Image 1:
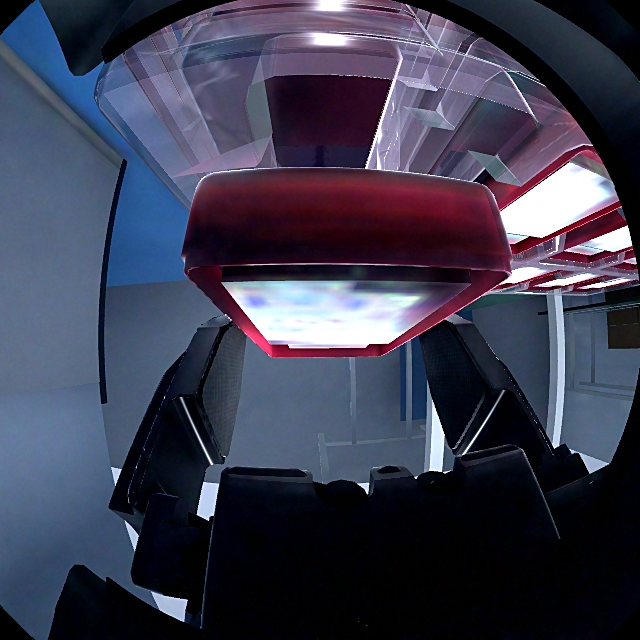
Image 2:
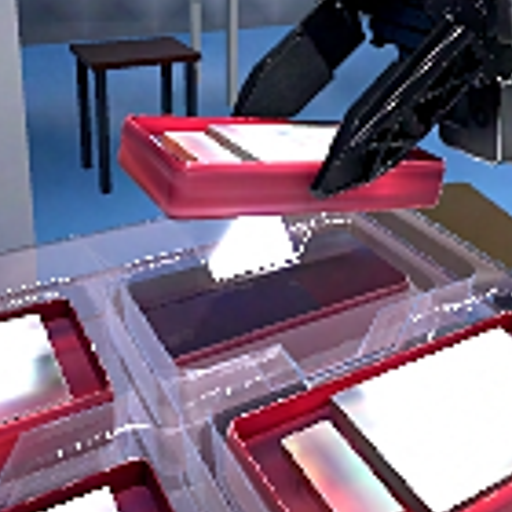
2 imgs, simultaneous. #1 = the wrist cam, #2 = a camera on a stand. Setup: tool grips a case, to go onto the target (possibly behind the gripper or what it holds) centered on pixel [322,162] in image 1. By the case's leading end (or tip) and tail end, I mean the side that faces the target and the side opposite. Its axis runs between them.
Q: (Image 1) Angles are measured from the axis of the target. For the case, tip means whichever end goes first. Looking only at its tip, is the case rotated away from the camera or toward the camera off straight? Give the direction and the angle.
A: Away from the camera, 10°

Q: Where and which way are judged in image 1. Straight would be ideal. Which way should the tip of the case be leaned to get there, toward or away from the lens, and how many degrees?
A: Toward the lens, 10°

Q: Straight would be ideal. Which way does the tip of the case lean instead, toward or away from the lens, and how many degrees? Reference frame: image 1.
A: Away from the lens, 10°

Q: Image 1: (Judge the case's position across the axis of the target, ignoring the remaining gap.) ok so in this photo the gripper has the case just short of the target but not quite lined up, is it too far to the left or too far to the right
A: too far to the right
